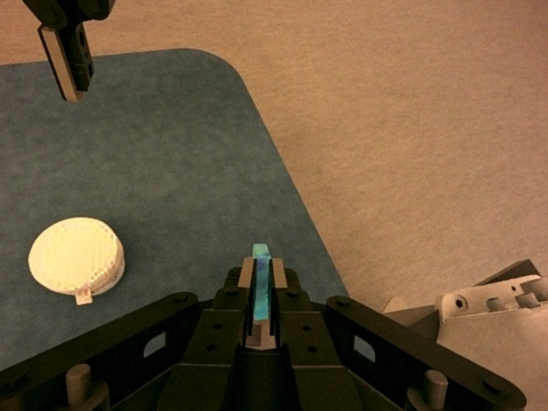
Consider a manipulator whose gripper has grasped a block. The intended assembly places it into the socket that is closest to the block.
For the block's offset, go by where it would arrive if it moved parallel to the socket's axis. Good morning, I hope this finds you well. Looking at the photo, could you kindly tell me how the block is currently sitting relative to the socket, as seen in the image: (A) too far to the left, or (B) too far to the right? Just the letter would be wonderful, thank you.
B
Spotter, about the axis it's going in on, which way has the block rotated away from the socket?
Counterclockwise
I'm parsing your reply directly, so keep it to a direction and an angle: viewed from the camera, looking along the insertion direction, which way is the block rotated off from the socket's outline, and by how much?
counterclockwise 10°
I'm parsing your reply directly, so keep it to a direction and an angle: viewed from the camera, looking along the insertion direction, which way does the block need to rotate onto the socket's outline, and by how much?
clockwise 10°
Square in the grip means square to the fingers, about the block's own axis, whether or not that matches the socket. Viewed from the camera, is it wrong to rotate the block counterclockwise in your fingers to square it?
Yes
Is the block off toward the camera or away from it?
away
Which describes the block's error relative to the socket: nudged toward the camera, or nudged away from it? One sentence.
It's nudged away from the camera.
